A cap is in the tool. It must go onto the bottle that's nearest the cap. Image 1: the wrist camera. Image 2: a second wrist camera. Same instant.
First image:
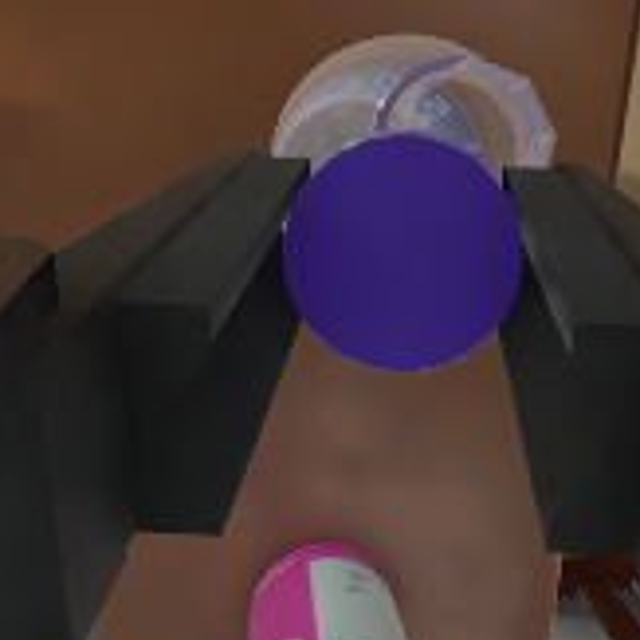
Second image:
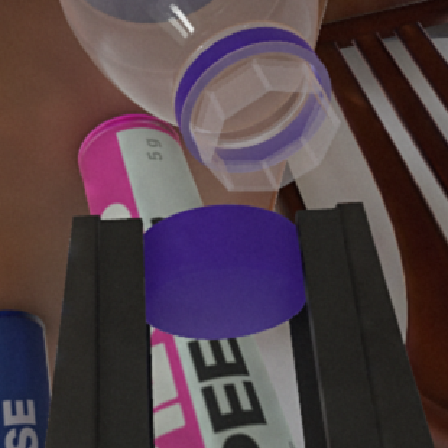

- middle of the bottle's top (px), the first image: (477, 142)
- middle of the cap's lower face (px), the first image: (403, 243)
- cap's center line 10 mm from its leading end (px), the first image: (402, 256)
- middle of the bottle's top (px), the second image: (273, 142)
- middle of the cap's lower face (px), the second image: (218, 252)
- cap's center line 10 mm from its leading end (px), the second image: (222, 298)
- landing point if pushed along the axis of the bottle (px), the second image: (204, 214)
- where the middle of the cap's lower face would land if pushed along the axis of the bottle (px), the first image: (391, 240)
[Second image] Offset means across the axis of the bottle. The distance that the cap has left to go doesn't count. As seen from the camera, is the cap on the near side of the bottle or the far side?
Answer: far
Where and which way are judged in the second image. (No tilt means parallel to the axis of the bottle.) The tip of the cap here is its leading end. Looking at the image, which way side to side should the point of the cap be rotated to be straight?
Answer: Left
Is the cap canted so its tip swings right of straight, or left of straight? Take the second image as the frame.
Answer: Right
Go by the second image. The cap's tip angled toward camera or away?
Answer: toward
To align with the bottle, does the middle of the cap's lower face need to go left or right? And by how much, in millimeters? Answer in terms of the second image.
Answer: right, 18 mm
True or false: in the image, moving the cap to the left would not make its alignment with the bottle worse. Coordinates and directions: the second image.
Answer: False
